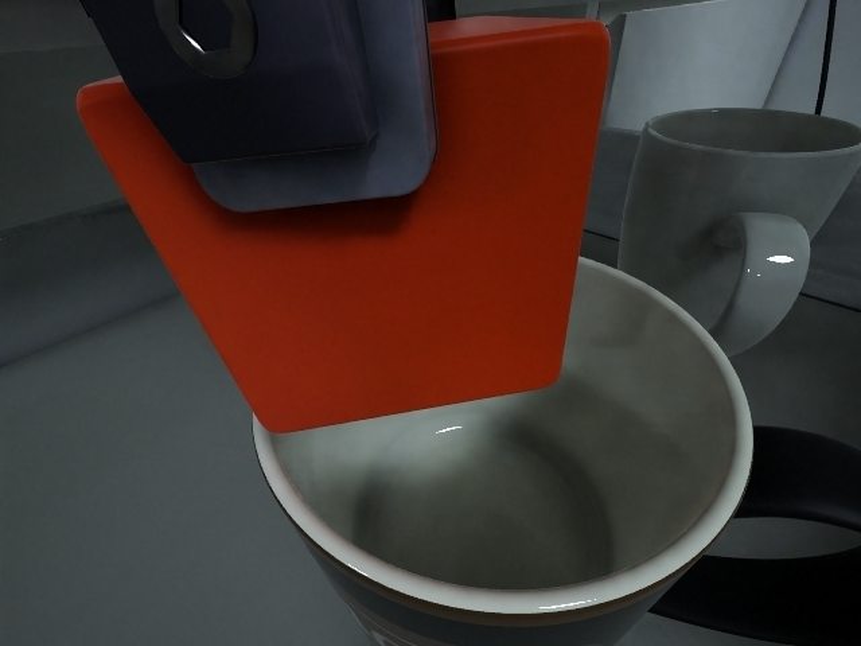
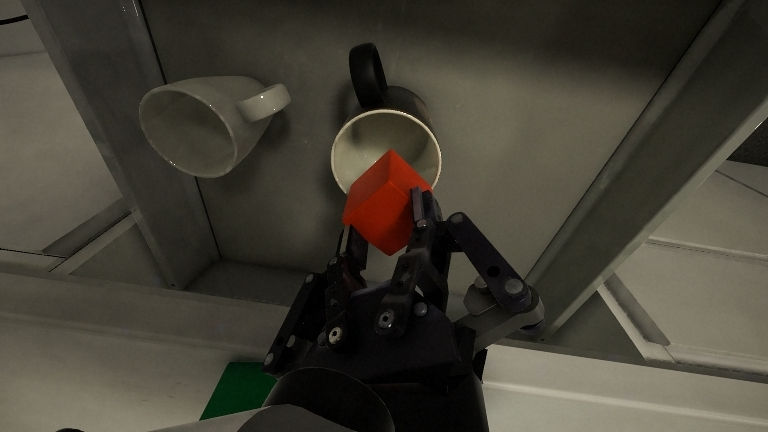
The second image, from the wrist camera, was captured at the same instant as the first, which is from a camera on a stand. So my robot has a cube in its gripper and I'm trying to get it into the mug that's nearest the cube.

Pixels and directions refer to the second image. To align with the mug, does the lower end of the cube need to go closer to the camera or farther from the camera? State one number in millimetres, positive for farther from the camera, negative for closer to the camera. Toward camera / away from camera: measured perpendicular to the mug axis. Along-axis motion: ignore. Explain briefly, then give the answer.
The second image: leading end at (391, 186), mug at (385, 166)
The first image: leading end at (402, 323), mug at (483, 345)
Let g be the gap along the axis, d the offset away from the second image's camera, and s the offset to the right in the second image
s ≈ 6.7 mm
In the second image it looks 15.2 mm out along the axis: 0.45 g + 0.89 d - 0.03 s = 15.2
In the first image it looks 3.9 mm out along the axis: 0.74 g + 0.39 d - 0.55 s = 3.9
Solving: g = 1.5 mm, d = 16.5 mm
Answer: -16.5
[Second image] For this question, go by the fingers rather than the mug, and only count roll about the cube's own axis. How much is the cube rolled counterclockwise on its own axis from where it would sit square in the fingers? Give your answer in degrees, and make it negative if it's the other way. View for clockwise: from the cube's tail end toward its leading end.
14
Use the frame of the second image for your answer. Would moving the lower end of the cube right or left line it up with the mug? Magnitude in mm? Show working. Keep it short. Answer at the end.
Leading end at (391, 186), mug at (385, 166)
Gap along the axis ≈ 1.7 mm
Pushed straight in, it lands at (391, 185)
Its miss has a component of 8.0 px right
Scale that way ≈ 1.2 px/mm
Offset = 8.0 / 1.2 = 6.7 mm
Answer: 6.7 mm left
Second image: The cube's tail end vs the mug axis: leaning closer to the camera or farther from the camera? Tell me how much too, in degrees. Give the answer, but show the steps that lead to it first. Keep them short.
If it were straight, the cube would be seen about 30° from end-on
It's seen about 32° from end-on
Its tail end leans 32 - 30 = 2° farther from the camera, so its leading end points closer to the camera
Answer: 2 degrees farther
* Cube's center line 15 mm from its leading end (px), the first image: (391, 262)
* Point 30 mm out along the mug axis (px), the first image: (488, 202)
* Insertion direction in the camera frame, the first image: [0.06, 0.78, 0.63]
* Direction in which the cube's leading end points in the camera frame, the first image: [0.10, 0.77, 0.63]
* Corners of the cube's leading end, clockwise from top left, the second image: (350, 185), (391, 147), (432, 187), (391, 218)
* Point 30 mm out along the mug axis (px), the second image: (382, 185)
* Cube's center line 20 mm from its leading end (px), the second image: (390, 199)
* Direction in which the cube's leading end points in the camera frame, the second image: [0.04, -0.62, 0.79]
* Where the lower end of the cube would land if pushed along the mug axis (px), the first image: (403, 329)
